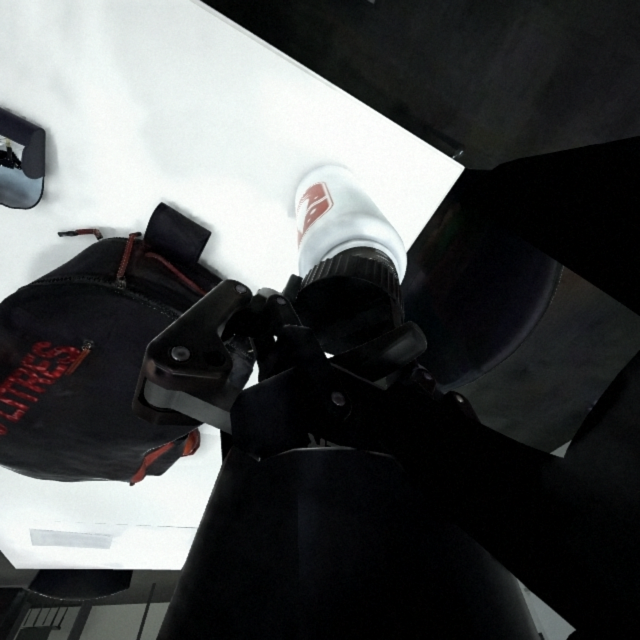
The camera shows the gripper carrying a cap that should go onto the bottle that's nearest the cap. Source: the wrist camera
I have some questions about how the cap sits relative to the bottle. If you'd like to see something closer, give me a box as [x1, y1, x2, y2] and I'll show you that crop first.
[260, 150, 450, 340]
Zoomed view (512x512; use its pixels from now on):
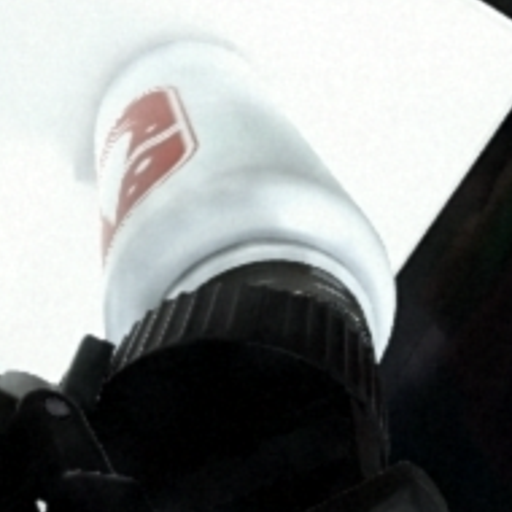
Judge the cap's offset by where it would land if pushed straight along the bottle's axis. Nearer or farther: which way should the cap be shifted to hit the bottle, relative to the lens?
Farther
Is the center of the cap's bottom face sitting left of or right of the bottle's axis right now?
Left
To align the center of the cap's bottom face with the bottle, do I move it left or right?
Right
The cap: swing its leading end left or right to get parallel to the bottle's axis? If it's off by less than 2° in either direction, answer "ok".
Left
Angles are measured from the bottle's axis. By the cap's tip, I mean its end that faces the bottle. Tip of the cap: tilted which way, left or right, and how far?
16° to the right
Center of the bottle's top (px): (272, 386)
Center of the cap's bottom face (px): (242, 402)
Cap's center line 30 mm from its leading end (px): (227, 487)
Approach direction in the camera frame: [-0.08, -0.63, 0.78]
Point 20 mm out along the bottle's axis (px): (288, 430)
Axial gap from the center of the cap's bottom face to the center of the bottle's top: 15.7 mm
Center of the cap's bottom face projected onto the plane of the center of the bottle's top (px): (233, 369)
